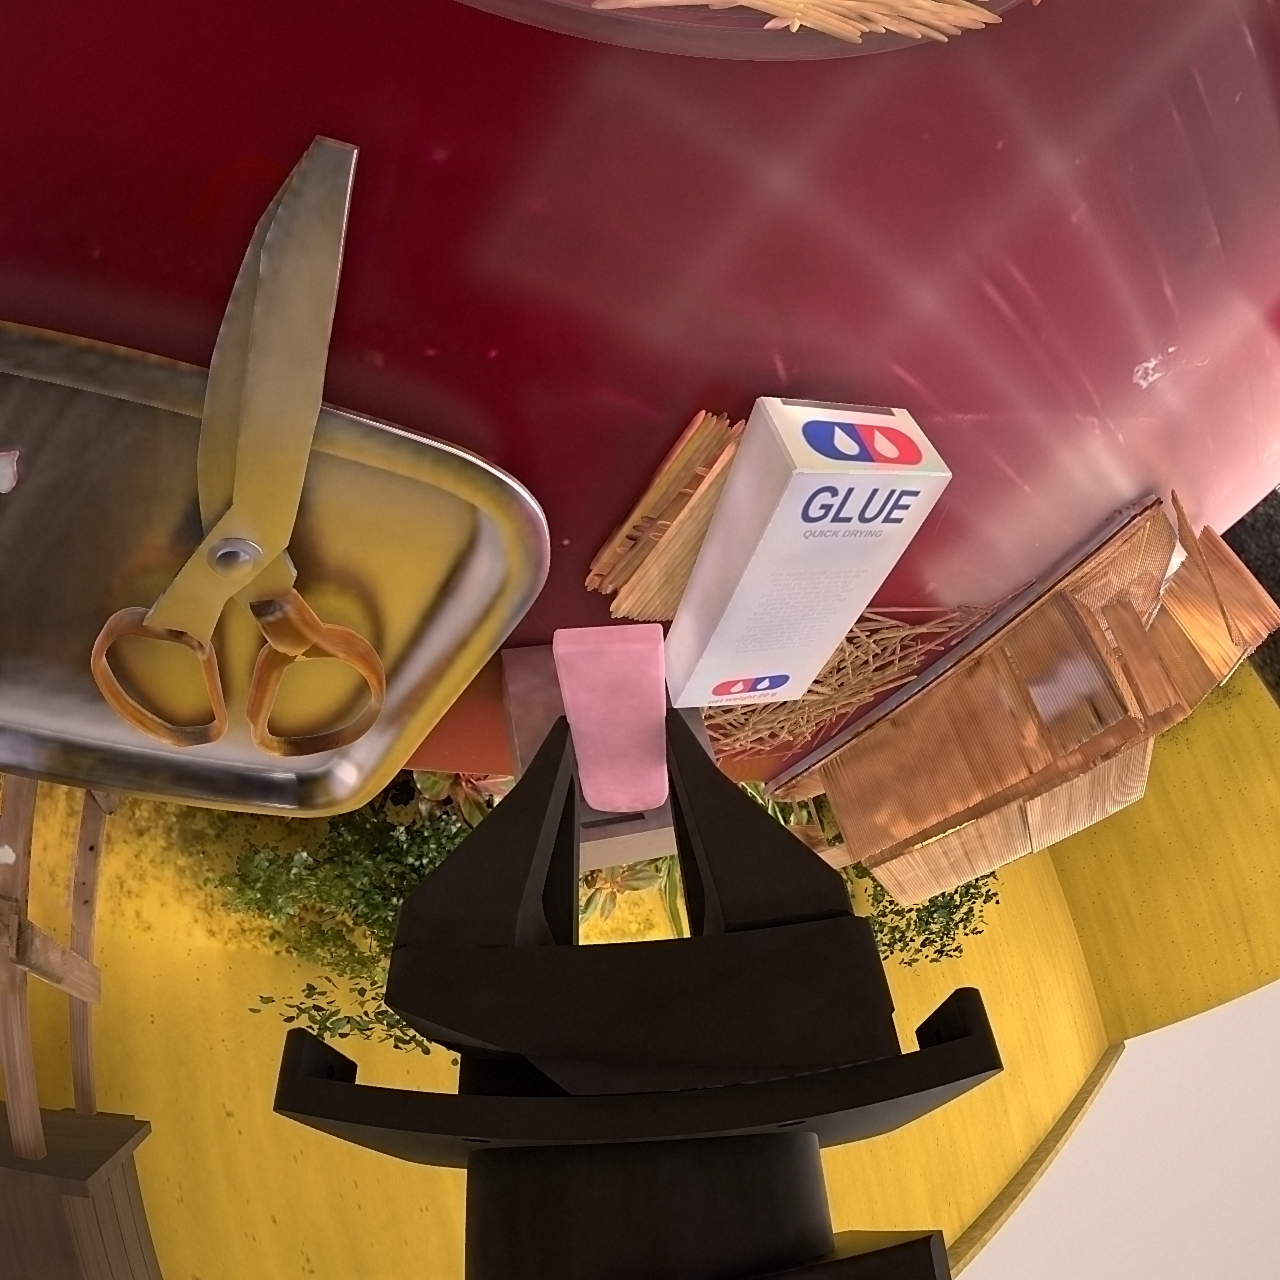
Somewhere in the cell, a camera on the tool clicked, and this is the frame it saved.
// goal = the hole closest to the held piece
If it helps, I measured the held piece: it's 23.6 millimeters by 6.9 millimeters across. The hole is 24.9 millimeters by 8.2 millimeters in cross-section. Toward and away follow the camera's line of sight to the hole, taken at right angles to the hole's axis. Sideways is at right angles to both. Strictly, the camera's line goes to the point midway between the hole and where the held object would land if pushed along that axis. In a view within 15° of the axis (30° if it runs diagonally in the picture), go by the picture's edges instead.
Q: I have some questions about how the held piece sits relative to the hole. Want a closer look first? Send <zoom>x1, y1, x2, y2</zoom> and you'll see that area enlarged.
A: <zoom>500, 560, 840, 900</zoom>
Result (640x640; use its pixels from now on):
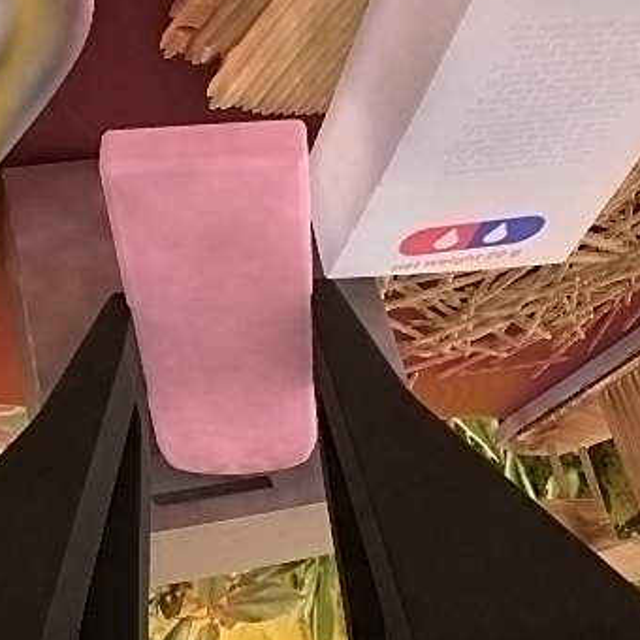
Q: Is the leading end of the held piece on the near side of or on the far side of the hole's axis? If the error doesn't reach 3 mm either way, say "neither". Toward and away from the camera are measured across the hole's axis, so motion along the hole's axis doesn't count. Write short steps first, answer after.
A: Leading end at [240, 458], hole at [224, 470]
Gap along the axis ≈ 4.2 mm
Pushed straight in, it lands at [236, 467]
Its miss has a component of 7.6 px to the far side
Scale that way ≈ 5.9 px/mm
Offset = 7.6 / 5.9 = 1.3 mm
So: neither
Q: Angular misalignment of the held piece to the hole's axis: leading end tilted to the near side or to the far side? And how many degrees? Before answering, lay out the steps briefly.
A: Leading end at [240, 458]
50 mm back along its center line: [213, 240]
If it were straight, that would be at [307, 320]
The difference has a component of 43.3 px to the far side
At about 7.28 px/mm, that's 43.3 / 7.28 = 5.9 mm
Its tail end leans asin(5.9 / 50) = 7° that way, so its leading end points to the near side
So: 7° to the near side
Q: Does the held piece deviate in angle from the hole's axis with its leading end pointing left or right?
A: Right
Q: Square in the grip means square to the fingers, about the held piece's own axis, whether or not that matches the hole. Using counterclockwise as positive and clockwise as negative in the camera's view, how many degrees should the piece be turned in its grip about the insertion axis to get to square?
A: +2°
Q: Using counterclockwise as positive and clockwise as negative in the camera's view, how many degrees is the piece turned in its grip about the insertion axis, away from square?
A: -2°
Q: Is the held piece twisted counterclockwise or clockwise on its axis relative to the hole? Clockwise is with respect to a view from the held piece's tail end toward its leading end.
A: Clockwise
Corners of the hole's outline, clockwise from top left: [141, 458], [293, 433], [306, 480], [152, 507]
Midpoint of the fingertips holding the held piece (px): [224, 319]
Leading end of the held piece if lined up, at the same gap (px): [228, 461]
